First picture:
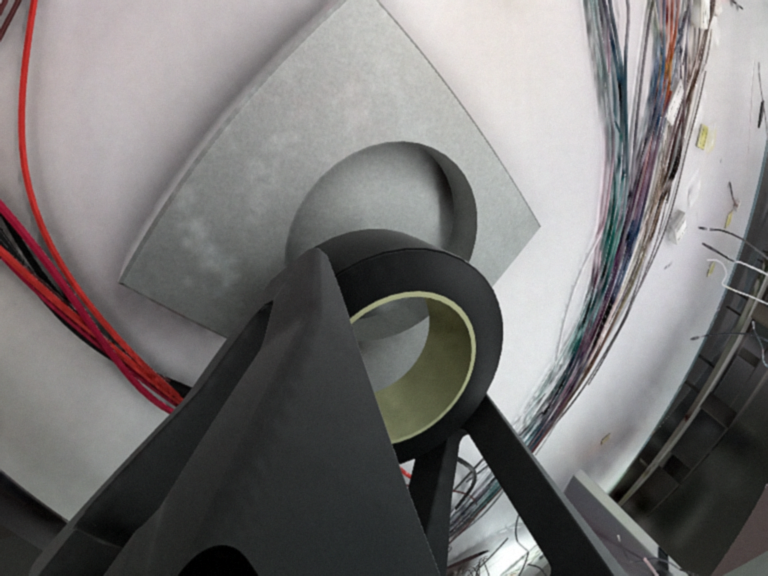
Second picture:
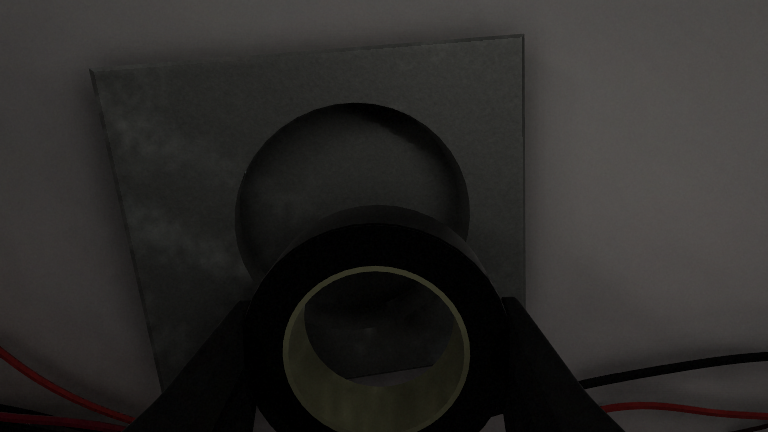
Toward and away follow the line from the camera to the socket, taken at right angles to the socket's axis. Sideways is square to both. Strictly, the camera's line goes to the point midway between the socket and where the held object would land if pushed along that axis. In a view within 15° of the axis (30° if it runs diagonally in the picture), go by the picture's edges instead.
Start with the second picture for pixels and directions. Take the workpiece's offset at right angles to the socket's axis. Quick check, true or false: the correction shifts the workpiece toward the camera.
True
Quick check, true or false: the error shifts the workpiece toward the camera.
False
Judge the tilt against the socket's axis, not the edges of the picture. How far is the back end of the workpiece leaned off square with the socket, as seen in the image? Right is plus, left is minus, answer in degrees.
-8°
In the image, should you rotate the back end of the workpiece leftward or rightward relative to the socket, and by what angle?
Rightward, 8°
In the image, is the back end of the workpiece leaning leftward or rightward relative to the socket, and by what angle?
Leftward, 8°
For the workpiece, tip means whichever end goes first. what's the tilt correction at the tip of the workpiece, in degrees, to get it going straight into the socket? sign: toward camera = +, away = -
+7°
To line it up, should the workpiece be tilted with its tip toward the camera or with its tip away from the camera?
Tilt it 7° with its tip toward the camera.
